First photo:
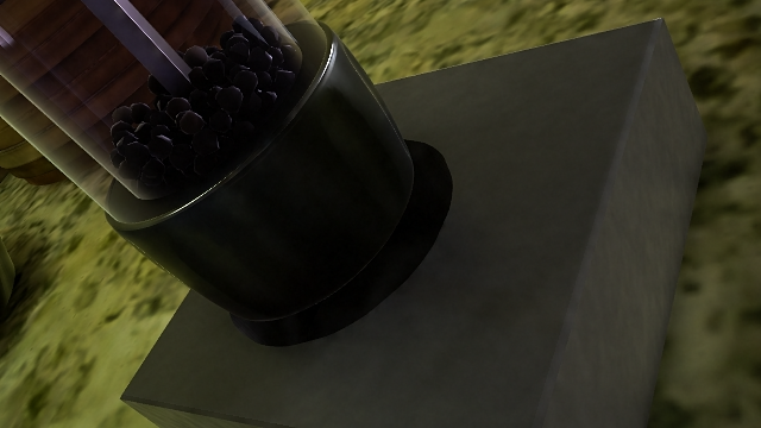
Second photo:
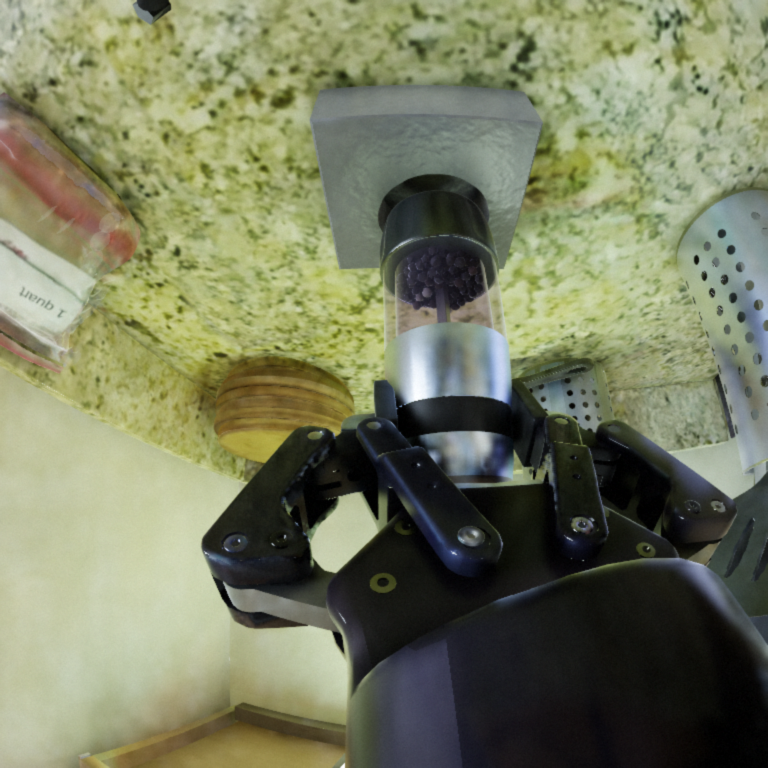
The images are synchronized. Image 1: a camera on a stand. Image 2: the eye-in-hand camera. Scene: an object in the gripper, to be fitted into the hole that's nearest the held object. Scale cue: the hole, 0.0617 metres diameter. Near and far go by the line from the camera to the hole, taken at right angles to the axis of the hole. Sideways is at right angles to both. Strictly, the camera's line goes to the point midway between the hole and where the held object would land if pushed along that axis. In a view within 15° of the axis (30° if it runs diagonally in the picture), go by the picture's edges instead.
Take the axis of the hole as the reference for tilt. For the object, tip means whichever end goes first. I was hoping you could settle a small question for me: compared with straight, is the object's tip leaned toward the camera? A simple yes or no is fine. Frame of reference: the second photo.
Yes
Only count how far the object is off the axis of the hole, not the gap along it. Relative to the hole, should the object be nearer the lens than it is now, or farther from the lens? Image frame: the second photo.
Nearer
